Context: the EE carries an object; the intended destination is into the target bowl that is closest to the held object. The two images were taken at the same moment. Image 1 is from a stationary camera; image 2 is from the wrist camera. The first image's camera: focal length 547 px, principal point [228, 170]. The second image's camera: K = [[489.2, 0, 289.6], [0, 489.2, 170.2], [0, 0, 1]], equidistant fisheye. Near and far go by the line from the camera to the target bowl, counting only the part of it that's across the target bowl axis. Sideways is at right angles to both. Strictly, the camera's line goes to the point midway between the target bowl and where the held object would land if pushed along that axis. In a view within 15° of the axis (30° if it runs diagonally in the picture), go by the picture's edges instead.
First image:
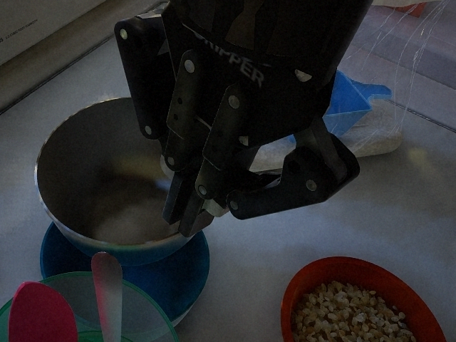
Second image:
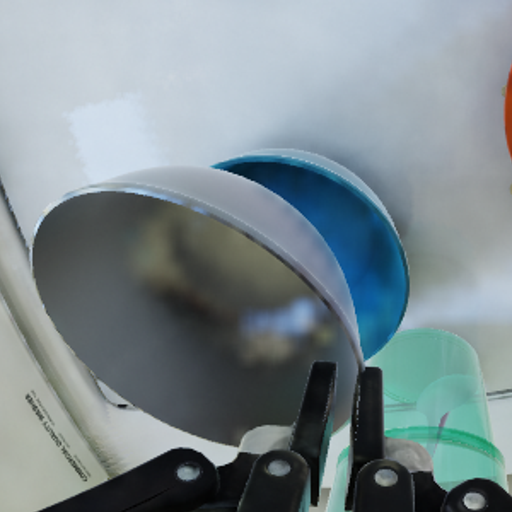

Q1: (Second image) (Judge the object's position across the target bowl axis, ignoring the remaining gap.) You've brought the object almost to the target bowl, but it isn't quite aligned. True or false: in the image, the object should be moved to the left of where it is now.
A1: False
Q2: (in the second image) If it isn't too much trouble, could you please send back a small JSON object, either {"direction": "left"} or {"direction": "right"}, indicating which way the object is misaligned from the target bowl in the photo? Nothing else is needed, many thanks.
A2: {"direction": "left"}
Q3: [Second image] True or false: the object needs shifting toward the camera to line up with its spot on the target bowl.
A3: False
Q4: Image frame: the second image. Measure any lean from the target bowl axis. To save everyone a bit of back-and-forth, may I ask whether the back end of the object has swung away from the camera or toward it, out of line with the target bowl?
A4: Away
